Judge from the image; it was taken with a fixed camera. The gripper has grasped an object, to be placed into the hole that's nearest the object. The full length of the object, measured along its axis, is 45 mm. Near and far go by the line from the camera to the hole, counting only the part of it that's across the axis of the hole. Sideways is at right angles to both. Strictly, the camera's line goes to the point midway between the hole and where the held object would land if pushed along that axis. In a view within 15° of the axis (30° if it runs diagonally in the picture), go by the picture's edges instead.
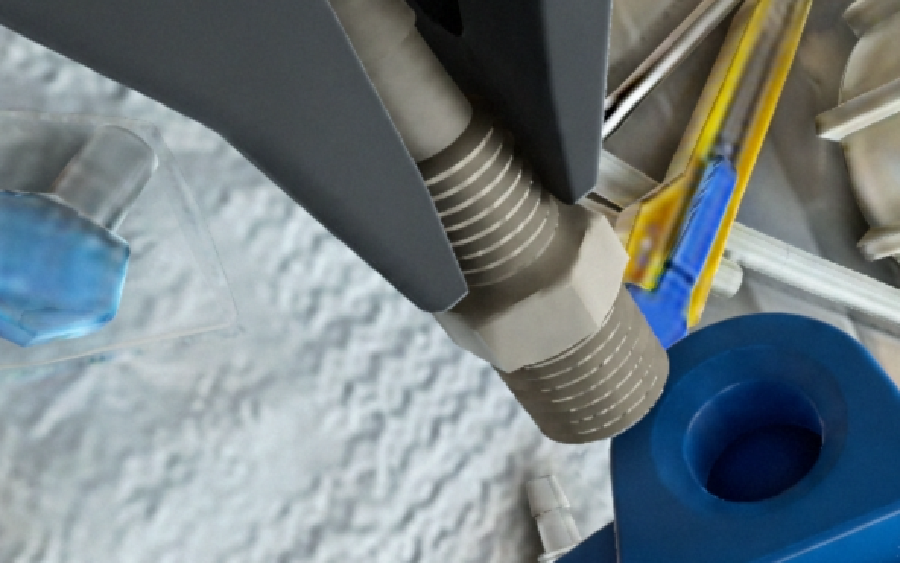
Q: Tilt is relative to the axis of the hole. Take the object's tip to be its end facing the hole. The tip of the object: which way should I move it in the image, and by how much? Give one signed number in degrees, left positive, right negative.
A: 4°
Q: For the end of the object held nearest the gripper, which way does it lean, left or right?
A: left
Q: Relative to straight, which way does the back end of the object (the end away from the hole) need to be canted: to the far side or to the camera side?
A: Camera side
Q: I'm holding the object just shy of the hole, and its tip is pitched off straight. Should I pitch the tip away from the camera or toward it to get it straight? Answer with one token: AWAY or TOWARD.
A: AWAY
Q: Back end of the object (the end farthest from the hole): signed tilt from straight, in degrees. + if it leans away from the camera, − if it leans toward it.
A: 13°
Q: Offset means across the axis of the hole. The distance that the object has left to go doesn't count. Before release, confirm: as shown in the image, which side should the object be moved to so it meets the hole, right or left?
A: Right
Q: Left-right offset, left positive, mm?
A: 10.2 mm
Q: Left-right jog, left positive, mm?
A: -10.2 mm
